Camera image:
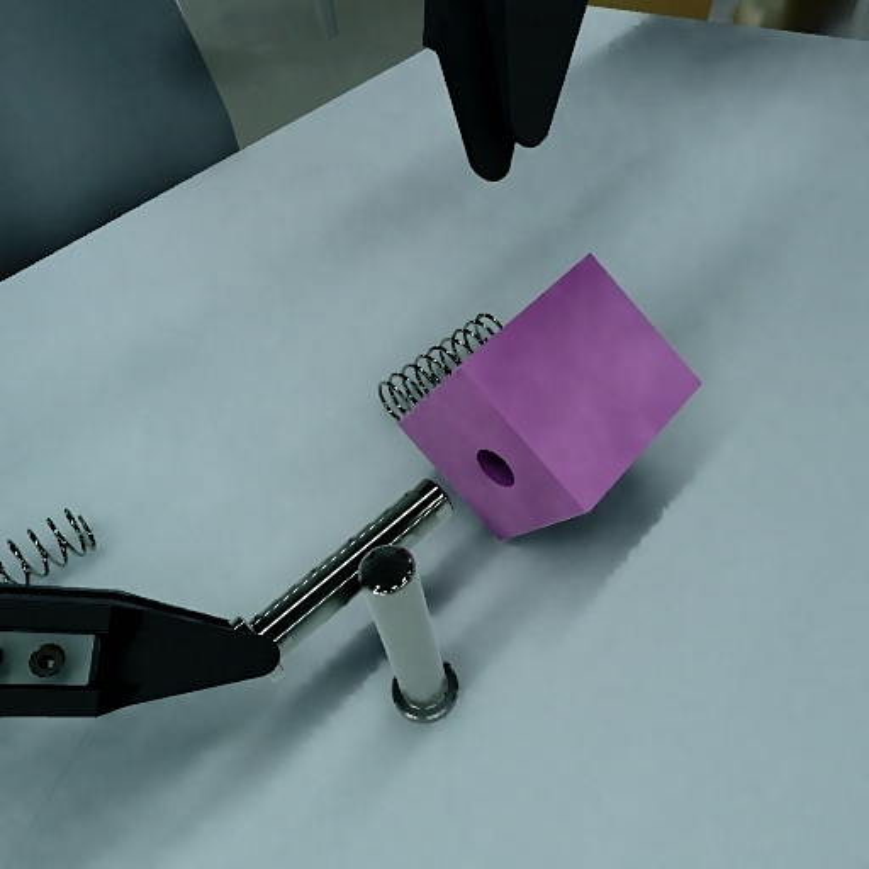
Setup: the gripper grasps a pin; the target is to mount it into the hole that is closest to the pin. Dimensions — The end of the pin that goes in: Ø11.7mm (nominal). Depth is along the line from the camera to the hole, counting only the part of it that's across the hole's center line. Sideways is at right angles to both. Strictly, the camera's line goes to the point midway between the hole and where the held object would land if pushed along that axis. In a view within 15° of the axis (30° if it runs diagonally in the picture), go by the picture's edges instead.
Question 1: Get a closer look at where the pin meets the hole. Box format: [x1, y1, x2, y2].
[270, 320, 600, 650]
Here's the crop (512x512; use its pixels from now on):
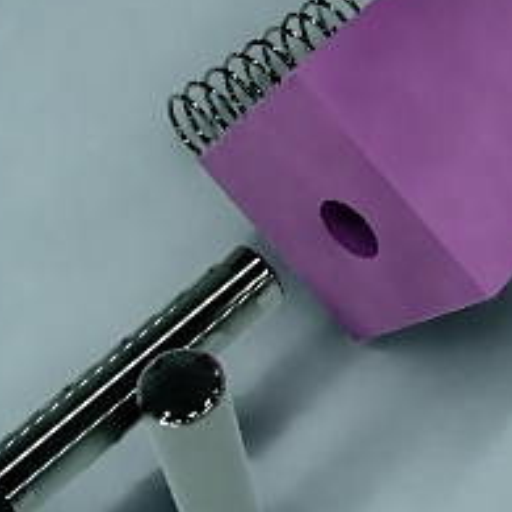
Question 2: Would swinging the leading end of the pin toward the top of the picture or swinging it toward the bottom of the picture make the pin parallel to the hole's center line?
Up
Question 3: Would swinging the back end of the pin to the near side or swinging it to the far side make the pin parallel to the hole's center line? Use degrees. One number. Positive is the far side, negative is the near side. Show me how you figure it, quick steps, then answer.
If it were straight, the pin would be seen about 66° from end-on
It's seen about 72° from end-on
Its back end leans 72 - 66 = 6° to the far side, so its leading end points to the near side
Answer: -6
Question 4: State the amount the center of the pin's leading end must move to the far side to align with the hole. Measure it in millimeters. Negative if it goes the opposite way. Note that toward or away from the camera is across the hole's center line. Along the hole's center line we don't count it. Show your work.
Leading end at [262, 270], hole at [348, 229]
Gap along the axis ≈ 15.6 mm
Pushed straight in, it lands at [322, 212]
Its miss has a component of 6.5 px to the far side
Scale that way ≈ 2.78 px/mm
Offset = 6.5 / 2.78 = 2.3 mm
Answer: -2.3
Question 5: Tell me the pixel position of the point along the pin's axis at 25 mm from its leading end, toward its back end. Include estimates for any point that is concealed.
[145, 369]
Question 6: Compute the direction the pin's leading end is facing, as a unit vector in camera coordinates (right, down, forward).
[0.73, -0.58, 0.36]
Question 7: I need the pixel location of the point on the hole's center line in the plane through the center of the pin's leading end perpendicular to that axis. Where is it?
[288, 289]
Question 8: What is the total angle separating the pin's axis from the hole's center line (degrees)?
6
